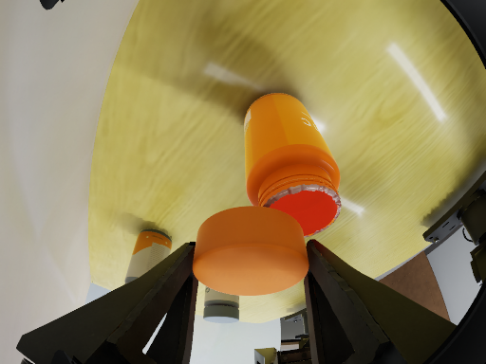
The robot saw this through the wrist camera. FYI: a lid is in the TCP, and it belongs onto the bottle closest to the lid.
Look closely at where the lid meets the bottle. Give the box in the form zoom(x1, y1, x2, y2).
zoom(100, 104, 360, 364)
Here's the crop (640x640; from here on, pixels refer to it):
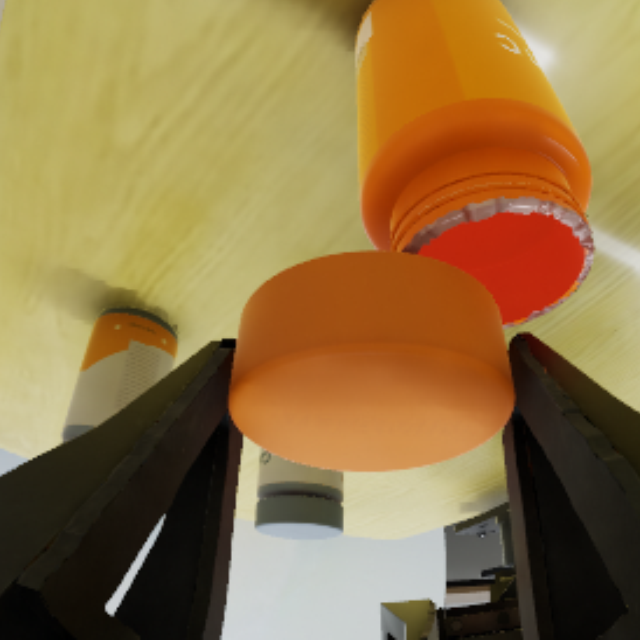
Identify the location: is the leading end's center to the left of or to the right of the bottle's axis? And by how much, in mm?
26 mm left
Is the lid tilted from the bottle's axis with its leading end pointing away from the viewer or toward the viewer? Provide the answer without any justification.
away
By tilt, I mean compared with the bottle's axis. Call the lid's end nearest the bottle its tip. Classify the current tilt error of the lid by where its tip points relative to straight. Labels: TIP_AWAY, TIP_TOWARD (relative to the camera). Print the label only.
TIP_AWAY
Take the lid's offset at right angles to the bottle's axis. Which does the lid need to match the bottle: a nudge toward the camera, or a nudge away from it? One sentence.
It needs a nudge toward the camera.
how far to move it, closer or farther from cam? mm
closer, 5 mm
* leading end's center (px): (370, 339)
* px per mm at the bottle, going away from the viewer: 3.2
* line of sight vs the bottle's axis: 53°
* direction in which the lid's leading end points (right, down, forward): [0.01, -0.64, 0.77]
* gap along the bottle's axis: 7 mm
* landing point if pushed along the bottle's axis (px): (369, 308)
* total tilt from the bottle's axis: 3°
